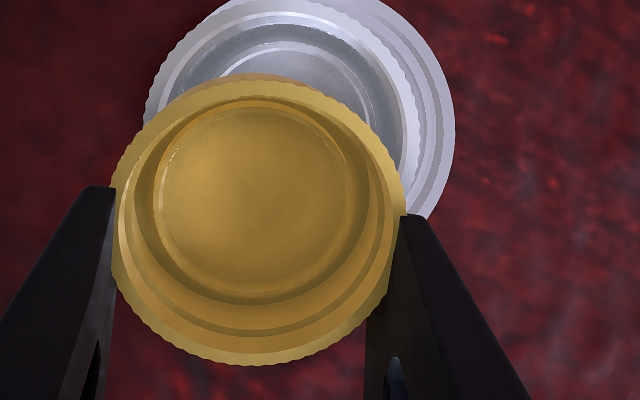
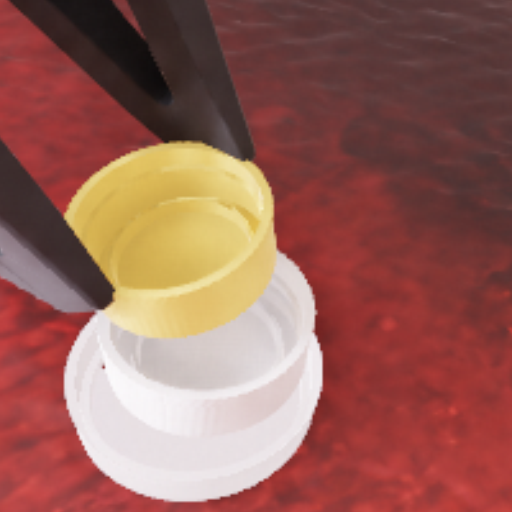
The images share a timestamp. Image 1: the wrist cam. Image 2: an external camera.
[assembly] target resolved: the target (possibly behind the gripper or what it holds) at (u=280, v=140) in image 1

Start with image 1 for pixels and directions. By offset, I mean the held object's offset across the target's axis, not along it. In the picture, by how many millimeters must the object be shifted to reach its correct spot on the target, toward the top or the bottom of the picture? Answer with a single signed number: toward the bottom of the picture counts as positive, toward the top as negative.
-6 mm
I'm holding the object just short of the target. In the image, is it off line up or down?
down
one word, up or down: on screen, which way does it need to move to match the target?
up
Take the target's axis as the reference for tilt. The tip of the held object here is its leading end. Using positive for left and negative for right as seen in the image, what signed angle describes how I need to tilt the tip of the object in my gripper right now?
-7°
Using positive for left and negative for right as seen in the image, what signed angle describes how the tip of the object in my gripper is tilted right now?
7°
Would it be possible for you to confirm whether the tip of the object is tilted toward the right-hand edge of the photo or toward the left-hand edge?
It is tilted toward the left-hand edge.
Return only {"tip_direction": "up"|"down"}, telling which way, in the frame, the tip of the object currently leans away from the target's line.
{"tip_direction": "up"}
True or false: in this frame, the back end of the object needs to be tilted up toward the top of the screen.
True
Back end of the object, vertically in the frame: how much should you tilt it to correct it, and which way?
8°, up
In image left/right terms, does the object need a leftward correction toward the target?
No
